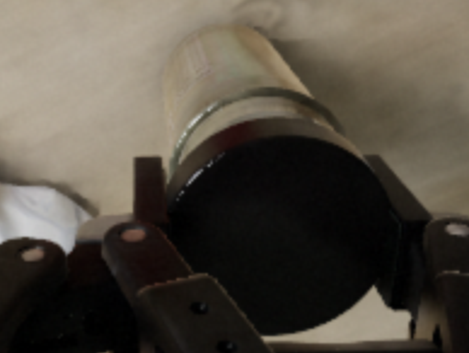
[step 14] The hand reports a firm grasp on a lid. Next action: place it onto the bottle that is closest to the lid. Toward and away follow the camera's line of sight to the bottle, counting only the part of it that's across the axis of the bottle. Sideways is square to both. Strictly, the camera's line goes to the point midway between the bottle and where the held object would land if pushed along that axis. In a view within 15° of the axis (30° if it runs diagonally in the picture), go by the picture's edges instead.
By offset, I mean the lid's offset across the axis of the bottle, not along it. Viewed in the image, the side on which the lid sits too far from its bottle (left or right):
Left
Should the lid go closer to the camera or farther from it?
Farther
